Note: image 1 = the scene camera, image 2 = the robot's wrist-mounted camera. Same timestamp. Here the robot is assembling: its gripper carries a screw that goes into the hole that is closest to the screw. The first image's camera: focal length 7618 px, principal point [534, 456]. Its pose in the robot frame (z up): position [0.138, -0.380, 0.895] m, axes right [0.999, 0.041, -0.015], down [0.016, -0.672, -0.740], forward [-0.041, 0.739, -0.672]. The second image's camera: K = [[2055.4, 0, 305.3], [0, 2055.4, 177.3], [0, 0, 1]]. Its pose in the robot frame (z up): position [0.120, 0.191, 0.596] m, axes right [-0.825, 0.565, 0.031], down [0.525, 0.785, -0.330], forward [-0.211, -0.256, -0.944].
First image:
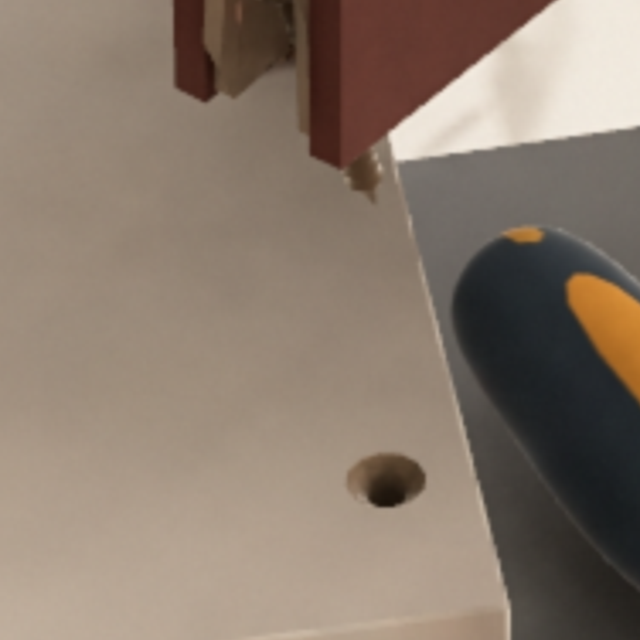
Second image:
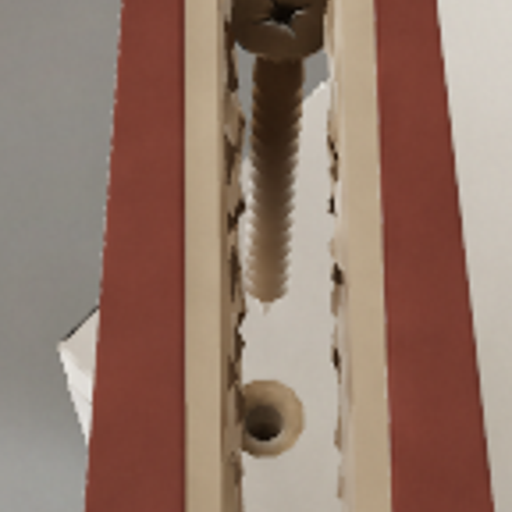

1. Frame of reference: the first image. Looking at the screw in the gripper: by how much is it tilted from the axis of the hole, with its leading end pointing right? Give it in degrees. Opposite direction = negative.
12

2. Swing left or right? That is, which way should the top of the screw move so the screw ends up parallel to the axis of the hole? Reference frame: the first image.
right

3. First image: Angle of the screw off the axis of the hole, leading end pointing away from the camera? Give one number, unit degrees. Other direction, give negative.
13

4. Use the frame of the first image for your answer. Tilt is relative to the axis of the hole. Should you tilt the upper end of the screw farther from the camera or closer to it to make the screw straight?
farther

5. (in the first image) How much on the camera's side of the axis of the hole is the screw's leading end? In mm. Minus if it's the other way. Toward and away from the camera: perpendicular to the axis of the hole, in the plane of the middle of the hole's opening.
0.6
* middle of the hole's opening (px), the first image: [385, 480]
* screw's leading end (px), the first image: [375, 206]
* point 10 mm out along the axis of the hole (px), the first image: [382, 402]
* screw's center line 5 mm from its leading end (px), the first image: [363, 174]
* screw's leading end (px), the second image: [265, 316]
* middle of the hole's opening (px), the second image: [264, 418]
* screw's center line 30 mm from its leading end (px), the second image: [278, 77]
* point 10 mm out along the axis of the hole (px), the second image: [266, 393]
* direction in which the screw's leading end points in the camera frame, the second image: [-0.05, 0.59, 0.80]
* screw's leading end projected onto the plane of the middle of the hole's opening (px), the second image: [260, 413]
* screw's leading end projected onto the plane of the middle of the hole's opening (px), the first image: [386, 484]
